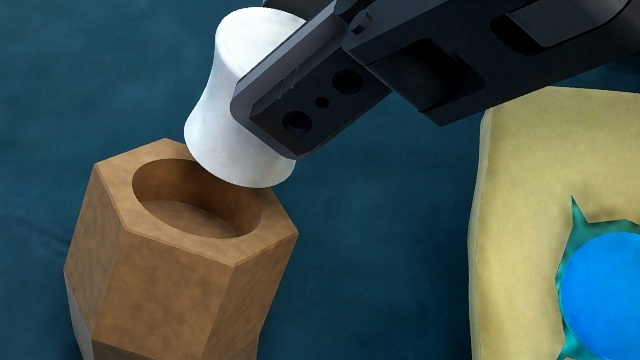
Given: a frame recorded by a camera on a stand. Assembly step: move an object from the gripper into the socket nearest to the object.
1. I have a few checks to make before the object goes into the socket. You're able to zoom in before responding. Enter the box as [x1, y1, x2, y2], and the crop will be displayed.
[100, 70, 390, 360]
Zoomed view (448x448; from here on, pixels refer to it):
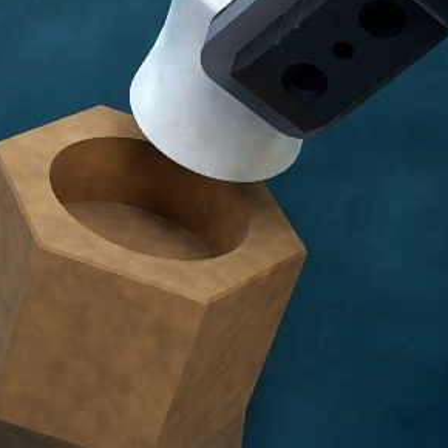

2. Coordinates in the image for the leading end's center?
(217, 114)

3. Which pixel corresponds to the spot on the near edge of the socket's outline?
(131, 250)

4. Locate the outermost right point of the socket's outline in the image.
(249, 230)

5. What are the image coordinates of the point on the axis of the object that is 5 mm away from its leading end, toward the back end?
(227, 92)

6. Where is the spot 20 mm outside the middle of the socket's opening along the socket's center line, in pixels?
(188, 87)

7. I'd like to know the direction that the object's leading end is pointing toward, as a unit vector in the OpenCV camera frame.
[-0.35, 0.67, 0.65]

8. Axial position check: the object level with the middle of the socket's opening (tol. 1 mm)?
No

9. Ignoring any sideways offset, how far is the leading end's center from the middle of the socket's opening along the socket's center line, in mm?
8.8 mm

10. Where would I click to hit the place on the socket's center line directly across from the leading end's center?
(167, 149)

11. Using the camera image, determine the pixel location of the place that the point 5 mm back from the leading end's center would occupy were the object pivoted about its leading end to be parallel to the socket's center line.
(226, 88)

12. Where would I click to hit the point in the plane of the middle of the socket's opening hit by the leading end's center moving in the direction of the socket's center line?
(200, 160)

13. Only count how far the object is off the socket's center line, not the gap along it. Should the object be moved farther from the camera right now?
No

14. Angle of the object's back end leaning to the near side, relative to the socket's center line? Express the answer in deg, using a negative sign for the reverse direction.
12

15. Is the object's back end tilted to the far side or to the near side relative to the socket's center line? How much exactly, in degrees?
12° to the near side

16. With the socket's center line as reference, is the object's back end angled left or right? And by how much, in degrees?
4° right

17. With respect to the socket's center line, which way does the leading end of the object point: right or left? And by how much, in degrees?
4° left

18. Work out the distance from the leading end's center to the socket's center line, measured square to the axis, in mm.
16.1
